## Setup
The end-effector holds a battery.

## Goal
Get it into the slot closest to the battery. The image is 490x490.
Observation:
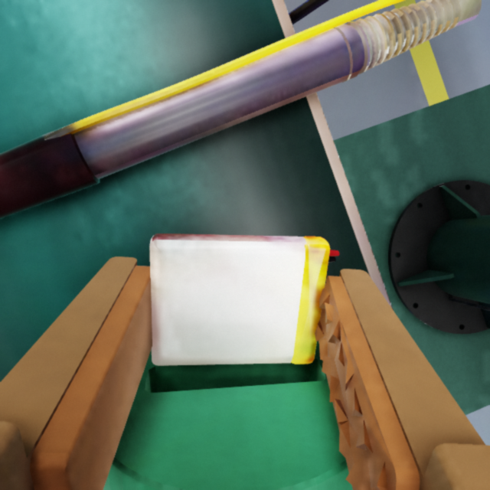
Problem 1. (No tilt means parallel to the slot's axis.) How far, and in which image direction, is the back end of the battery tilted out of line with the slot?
3.6° to the right
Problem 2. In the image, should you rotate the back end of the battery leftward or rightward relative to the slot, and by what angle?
Leftward, 3.6°
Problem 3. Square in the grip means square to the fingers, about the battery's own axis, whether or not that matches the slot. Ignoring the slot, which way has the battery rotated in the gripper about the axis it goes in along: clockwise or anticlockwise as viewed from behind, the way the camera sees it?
anticlockwise
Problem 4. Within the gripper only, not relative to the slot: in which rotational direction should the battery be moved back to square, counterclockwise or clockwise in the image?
Clockwise
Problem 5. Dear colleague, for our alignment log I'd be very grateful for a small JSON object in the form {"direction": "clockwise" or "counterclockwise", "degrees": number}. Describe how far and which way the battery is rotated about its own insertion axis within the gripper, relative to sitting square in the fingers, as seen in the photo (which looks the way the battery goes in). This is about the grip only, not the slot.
{"direction": "counterclockwise", "degrees": 7.5}
